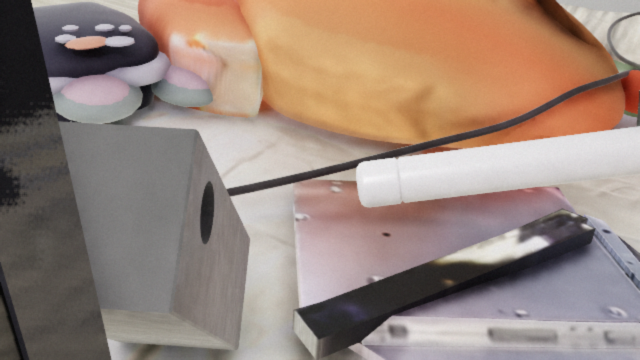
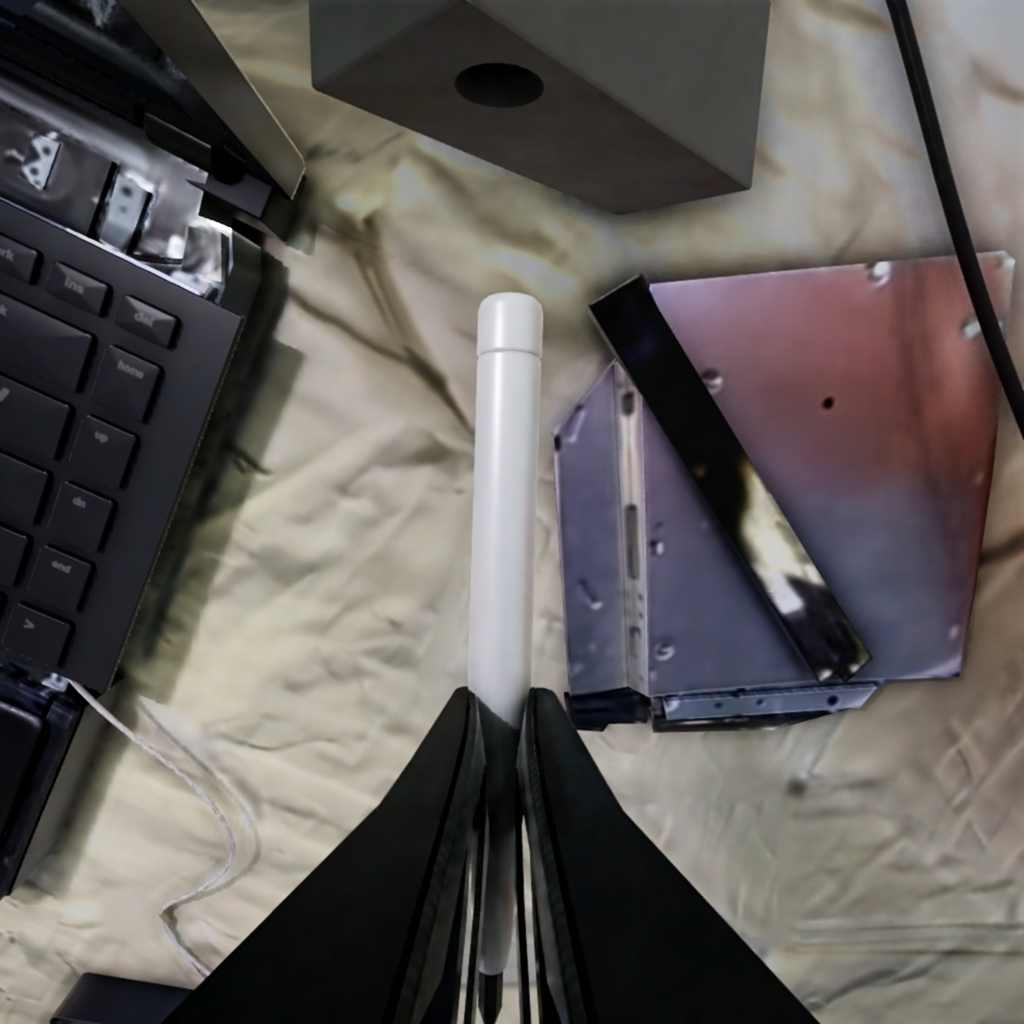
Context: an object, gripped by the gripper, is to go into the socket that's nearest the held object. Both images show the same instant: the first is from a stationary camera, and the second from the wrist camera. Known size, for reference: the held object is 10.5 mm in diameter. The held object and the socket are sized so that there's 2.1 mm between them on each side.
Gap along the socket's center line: 3.44 cm
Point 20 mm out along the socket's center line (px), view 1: (293, 218)
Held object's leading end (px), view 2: (511, 300)
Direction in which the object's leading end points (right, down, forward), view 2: [0.03, -1.00, 0.00]
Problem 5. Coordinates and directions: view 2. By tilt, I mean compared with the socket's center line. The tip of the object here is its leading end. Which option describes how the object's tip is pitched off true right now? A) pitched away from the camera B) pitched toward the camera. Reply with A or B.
A
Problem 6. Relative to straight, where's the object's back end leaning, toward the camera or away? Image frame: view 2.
It's leaning toward the camera.
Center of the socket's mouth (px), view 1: (207, 212)
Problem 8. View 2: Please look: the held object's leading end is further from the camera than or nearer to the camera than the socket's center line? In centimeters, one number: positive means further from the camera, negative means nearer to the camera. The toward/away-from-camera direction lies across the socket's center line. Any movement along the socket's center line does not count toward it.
-0.80
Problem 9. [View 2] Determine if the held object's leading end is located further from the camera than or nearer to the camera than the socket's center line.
Nearer
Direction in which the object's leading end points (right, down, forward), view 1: [-0.98, 0.12, 0.13]
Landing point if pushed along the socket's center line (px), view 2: (517, 61)
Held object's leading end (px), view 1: (358, 185)
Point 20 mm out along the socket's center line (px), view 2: (496, 218)
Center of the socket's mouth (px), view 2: (499, 87)
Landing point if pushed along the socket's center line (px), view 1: (208, 176)
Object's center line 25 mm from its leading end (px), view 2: (506, 453)
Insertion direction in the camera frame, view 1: [-1.00, -0.06, 0.03]
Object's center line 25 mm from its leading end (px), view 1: (469, 171)
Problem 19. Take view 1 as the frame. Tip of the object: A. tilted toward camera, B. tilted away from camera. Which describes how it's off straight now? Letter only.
B
